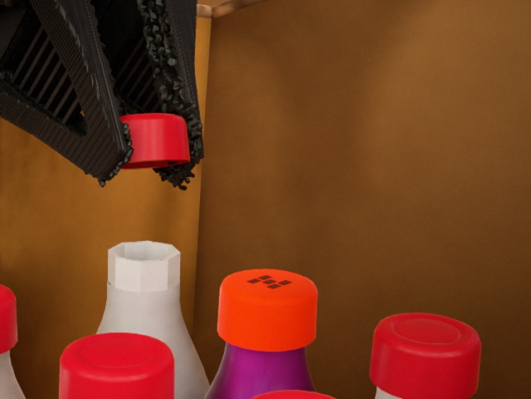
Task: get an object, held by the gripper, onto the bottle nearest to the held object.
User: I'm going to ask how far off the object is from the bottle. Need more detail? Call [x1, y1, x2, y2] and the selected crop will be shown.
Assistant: [40, 90, 270, 320]
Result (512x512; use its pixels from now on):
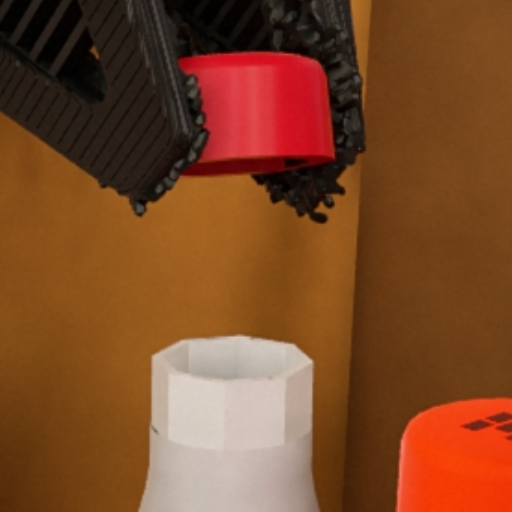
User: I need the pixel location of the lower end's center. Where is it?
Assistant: (233, 166)
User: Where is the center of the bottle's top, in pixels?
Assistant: (233, 358)
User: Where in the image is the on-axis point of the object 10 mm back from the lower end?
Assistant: (228, 98)
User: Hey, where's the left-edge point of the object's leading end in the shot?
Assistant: (131, 174)
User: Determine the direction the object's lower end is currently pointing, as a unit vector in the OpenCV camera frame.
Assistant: [0.08, 1.00, -0.05]
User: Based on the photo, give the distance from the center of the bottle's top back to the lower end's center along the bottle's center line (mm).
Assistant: 31.1
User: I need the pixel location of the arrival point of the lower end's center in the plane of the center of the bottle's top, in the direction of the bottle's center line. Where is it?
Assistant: (229, 371)
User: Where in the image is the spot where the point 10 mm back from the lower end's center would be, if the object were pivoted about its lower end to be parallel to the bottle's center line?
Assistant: (234, 98)
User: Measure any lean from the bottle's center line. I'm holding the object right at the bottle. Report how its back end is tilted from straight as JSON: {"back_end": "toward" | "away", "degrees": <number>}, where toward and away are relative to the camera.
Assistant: {"back_end": "away", "degrees": 17.7}
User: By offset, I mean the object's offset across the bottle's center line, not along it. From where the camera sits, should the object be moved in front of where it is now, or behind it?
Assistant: behind
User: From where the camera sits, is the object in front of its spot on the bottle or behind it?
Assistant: in front
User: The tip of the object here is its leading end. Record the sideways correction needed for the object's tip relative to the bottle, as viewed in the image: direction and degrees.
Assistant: Left, 5.5°
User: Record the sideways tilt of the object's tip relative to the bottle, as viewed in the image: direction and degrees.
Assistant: Right, 5.5°
